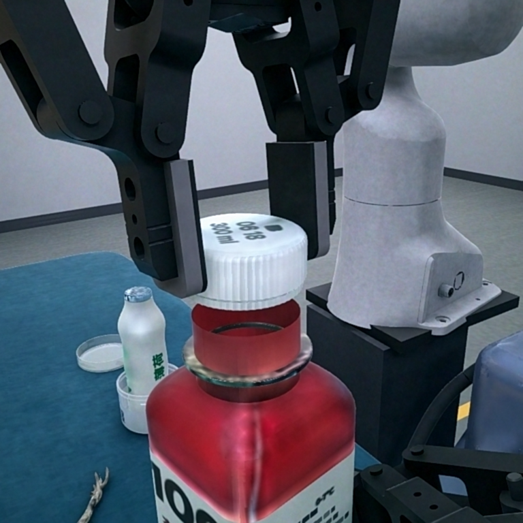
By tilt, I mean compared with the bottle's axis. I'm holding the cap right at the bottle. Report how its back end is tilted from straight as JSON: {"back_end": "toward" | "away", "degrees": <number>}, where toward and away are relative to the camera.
{"back_end": "toward", "degrees": 2}
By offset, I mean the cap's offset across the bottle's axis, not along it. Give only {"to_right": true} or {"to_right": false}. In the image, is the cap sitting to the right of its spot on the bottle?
{"to_right": false}
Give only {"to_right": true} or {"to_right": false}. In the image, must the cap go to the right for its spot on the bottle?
{"to_right": true}
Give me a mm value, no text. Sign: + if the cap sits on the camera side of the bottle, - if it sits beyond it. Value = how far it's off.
-2
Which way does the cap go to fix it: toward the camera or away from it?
Toward the camera, 2 mm.
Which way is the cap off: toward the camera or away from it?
Away from the camera, 2 mm.
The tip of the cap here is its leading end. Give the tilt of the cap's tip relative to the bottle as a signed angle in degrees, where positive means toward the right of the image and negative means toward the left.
-2°
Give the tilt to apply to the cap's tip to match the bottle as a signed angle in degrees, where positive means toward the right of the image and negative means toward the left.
+2°
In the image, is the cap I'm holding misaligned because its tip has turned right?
No
